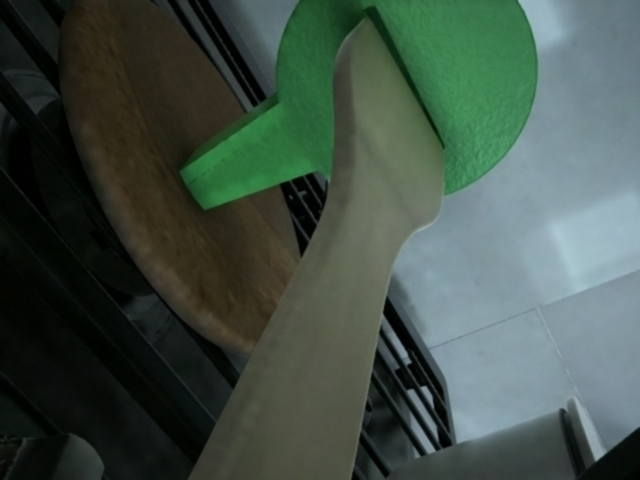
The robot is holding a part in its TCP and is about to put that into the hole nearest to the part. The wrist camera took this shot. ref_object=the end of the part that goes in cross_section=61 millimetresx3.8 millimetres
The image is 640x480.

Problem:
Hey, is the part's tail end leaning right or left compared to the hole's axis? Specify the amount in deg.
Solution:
6 degrees left

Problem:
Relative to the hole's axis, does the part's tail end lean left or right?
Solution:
left

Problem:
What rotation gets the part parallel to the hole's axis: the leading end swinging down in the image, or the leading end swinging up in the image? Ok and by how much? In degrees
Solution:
1 degree down

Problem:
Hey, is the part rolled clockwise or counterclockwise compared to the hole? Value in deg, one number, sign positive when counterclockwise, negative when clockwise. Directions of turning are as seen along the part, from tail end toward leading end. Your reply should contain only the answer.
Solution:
3

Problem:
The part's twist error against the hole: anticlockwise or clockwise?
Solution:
The twist error is anticlockwise.
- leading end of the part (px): (405, 85)
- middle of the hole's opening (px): (404, 82)
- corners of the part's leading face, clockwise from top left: (365, 24), (372, 19), (442, 143), (435, 147)
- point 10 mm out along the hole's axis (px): (404, 89)

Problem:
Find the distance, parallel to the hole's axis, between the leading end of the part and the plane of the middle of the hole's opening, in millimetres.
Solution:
Hard to tell when looking along the axis: probably 0 to 29 mm. A look from the side would help.
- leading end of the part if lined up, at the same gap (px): (404, 85)
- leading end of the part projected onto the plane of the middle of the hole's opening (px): (404, 83)
